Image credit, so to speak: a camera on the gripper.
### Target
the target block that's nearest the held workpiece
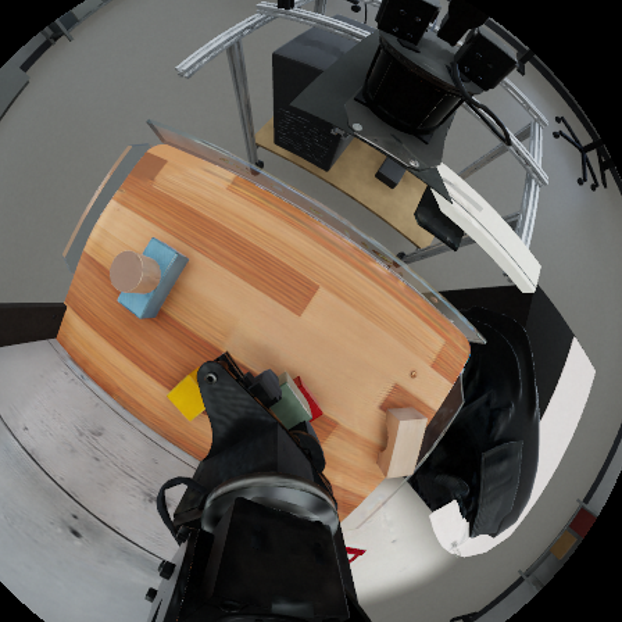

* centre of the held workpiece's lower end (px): (280, 397)
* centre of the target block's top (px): (297, 410)
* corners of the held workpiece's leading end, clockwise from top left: (251, 392), (286, 370), (308, 402), (274, 423)
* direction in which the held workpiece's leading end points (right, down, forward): [0.02, -0.06, 1.00]

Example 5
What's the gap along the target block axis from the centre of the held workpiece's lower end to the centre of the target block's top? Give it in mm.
Hard to tell from this far: about 0 to 11 mm. A closer look would settle it.
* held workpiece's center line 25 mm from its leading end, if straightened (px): (280, 411)
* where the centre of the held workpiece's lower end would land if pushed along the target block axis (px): (280, 394)
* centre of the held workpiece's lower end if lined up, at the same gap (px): (298, 415)

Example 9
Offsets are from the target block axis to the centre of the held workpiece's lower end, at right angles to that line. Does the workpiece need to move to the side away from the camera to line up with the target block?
Yes

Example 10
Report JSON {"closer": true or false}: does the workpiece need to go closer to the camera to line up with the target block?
{"closer": false}

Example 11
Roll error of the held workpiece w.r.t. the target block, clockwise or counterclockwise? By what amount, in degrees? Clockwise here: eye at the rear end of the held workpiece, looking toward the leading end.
clockwise, 2 deg

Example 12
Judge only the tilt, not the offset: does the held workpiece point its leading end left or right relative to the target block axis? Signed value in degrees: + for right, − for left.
1
